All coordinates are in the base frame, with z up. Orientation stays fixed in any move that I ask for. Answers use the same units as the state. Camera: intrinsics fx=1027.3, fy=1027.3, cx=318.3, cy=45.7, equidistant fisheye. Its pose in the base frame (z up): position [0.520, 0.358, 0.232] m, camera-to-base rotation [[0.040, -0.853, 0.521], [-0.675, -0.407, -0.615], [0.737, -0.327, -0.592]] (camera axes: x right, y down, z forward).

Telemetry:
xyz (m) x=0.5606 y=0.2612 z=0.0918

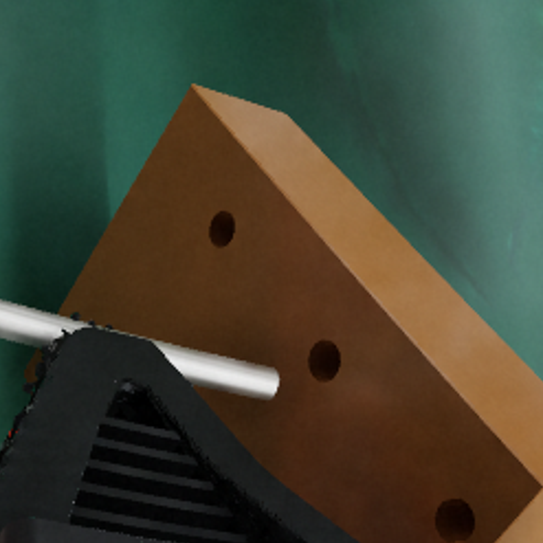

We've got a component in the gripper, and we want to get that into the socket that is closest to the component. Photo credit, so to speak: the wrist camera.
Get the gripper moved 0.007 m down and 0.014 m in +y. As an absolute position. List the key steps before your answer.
Now at x=0.5606 y=0.2612 z=0.0918
Move by x=0.0000 y=0.0140 z=-0.0070
x: 0.5606 + 0.0000 = 0.5606
y: 0.2612 + 0.0140 = 0.2752
z: 0.0918 - 0.0070 = 0.0848
Final answer: x=0.5606 y=0.2752 z=0.0848
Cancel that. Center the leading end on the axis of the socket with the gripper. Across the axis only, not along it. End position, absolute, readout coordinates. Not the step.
x=0.5647 y=0.2619 z=0.0968
